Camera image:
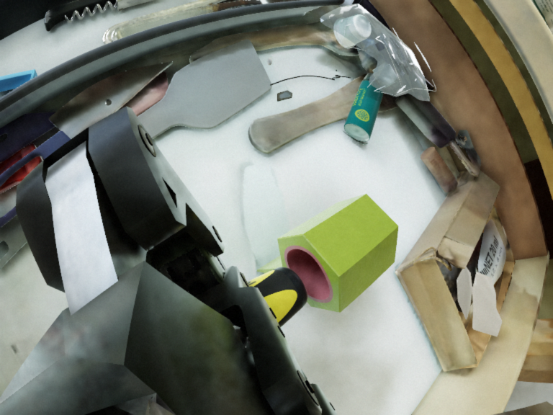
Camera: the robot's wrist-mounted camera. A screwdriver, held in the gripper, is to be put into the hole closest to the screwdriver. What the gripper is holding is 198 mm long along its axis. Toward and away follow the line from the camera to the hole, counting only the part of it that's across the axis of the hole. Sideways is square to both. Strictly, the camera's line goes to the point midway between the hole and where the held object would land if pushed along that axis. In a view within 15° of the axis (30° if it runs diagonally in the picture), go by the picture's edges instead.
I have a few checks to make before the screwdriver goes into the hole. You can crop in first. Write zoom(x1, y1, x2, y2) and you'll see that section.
zoom(250, 220, 370, 340)
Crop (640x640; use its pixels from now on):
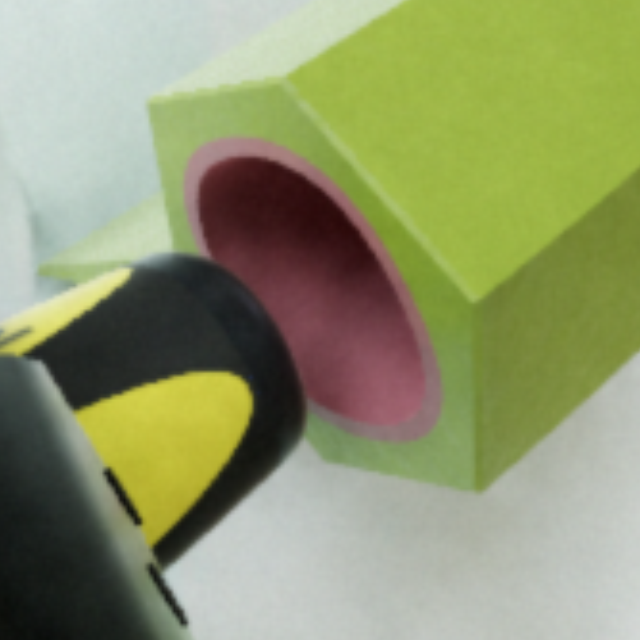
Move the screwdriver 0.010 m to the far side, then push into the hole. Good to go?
No. That move goes the wrong way. Move the screwdriver 0.010 m to the near side. Then slide it straight in.
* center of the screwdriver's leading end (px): (249, 333)
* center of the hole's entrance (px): (305, 294)
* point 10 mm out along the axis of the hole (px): (221, 353)
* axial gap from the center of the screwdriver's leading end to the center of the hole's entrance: 0.002 m
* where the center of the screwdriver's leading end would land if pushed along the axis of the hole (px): (267, 320)
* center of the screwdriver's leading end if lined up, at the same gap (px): (286, 307)
